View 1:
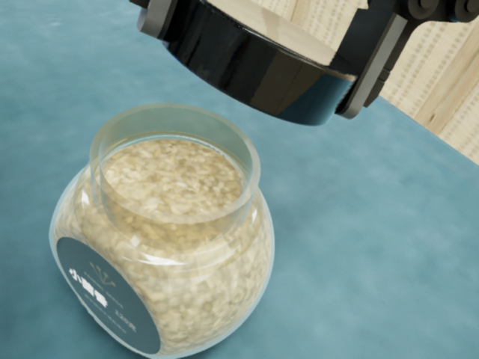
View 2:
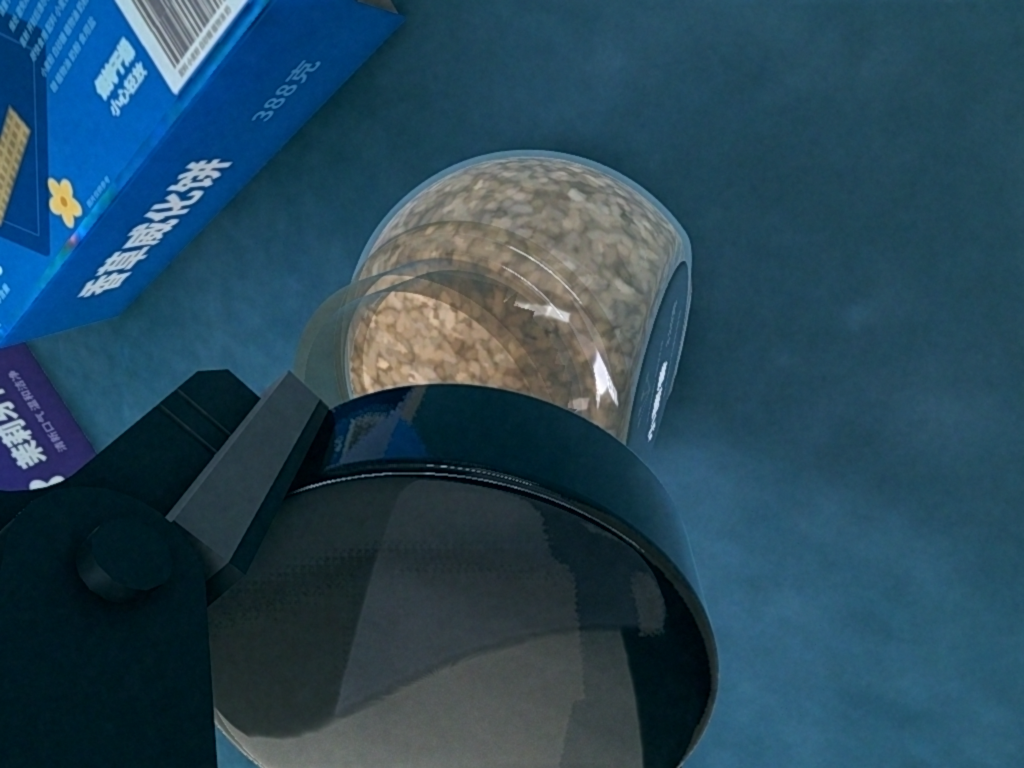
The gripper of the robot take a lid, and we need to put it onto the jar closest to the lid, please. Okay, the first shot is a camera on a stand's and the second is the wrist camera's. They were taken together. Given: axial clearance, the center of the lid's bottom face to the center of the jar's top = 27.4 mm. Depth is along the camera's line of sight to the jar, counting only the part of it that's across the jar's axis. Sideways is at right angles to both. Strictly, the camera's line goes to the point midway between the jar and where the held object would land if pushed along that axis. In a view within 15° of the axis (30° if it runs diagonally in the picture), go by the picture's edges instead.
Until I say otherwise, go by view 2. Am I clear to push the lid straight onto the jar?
No. Swing the lid's back end 18.7° up in the image and 9.5° farther from the camera, pivoting on its leading end. Move the lid 23.8 mm up in the image and 11.0 mm farther from the camera. Then guide it straight on.
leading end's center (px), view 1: (246, 73)
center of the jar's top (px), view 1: (178, 155)
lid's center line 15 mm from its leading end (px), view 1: (267, 33)
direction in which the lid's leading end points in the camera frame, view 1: [-0.45, 0.77, 0.46]
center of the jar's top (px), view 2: (415, 429)
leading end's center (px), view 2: (463, 578)
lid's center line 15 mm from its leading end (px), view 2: (448, 664)
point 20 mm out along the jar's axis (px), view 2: (352, 477)
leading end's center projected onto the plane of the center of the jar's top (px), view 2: (533, 488)
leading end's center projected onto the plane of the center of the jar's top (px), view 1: (231, 131)
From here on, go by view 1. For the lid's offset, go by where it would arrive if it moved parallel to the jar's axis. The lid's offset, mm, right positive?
17.8 mm
